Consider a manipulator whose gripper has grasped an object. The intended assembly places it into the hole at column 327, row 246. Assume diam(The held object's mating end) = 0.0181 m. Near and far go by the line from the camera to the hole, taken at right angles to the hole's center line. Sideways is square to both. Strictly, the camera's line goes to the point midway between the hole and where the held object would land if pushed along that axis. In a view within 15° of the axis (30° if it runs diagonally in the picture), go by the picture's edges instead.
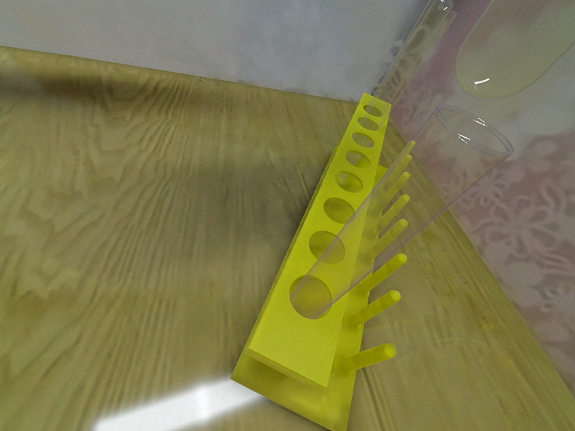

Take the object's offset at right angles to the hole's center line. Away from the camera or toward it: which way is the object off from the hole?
toward

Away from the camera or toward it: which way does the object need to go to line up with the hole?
away

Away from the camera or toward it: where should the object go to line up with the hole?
Away from it

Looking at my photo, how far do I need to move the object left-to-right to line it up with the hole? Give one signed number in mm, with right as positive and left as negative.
-6.9 mm

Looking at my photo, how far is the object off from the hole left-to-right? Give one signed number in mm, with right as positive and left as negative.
+6.9 mm
